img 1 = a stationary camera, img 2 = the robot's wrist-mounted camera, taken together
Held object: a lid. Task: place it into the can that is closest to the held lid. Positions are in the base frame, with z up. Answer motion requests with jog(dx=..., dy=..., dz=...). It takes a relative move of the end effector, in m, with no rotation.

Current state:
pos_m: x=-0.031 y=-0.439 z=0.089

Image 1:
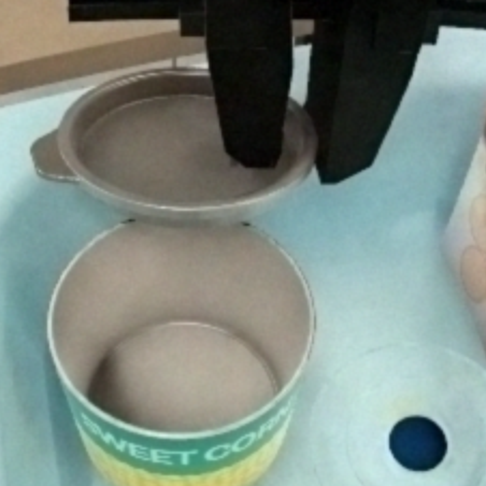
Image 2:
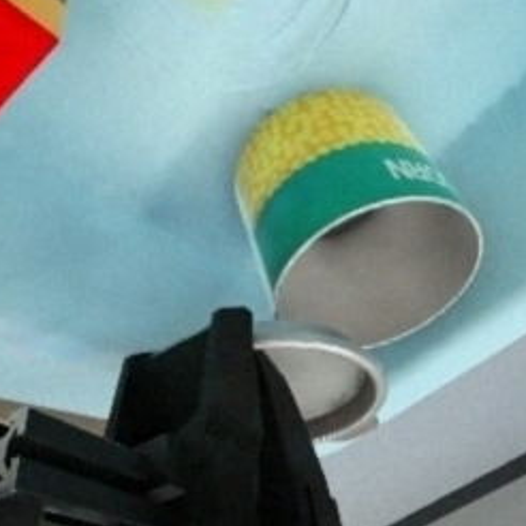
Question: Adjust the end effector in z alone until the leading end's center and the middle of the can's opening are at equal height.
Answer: jog(dx=0.000, dy=0.000, dz=-0.010)
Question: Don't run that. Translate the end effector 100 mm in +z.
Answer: jog(dx=0.000, dy=0.000, dz=0.100)
